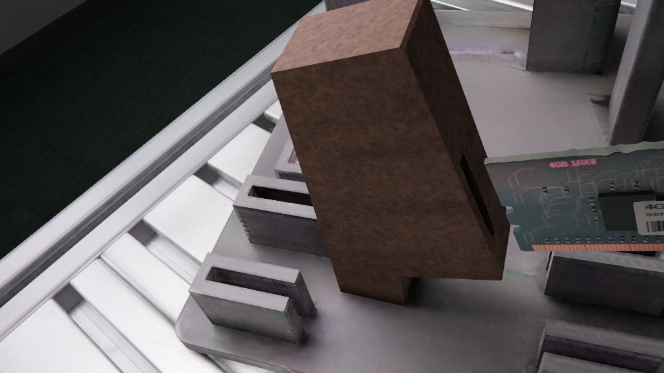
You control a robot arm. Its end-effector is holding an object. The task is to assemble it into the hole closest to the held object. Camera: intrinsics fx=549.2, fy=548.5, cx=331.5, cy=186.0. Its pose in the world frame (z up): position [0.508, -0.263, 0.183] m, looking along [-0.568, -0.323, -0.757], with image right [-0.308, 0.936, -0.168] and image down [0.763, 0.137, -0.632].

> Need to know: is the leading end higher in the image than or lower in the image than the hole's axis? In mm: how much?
lower, 2.5 mm

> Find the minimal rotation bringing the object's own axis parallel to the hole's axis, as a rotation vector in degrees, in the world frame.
[-2, 0, 0]

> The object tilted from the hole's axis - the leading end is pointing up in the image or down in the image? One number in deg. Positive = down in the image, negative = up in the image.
1

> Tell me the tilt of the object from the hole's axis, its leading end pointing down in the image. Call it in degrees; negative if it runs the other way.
1

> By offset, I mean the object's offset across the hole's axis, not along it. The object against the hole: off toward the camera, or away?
toward the camera

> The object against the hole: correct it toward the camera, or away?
away

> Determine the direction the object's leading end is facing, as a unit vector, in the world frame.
[0.00, -0.95, -0.31]

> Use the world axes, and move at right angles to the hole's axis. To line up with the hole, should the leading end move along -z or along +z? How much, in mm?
-z, 14.1 mm
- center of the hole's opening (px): [478, 198]
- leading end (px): [504, 208]
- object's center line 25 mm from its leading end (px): [635, 202]
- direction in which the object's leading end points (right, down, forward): [-0.84, 0.07, 0.54]
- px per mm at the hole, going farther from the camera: 1.2
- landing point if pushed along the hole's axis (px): [451, 209]
